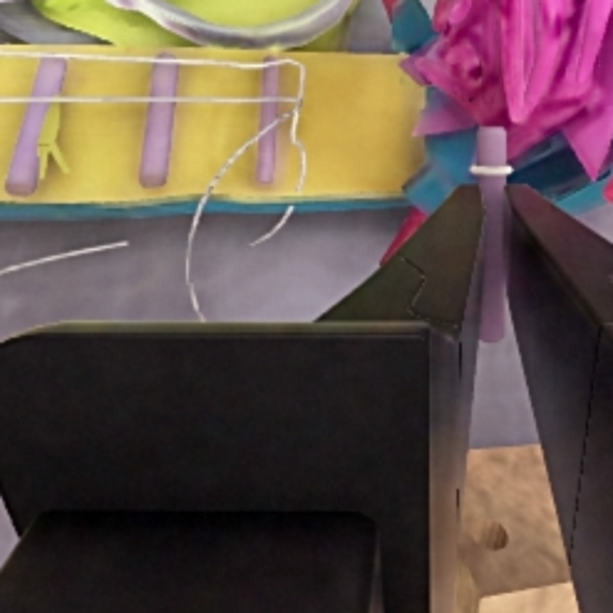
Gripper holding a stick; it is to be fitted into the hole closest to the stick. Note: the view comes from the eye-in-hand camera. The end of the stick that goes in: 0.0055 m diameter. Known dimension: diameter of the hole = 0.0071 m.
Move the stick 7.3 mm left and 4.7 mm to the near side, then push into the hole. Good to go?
Not yet. That move goes the wrong way. Tilt the stick's rear end 11° right and 4° to the near side, pivoting on its leading end. Shift the stick 7.3 mm right and 4.7 mm to the near side. Then slide it straight in.
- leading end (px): (490, 339)
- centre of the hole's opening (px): (489, 533)
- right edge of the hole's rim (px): (508, 540)
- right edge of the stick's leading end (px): (505, 340)
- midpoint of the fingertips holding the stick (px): (486, 211)
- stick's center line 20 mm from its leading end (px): (490, 233)
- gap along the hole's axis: 34.8 mm
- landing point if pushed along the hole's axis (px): (456, 503)
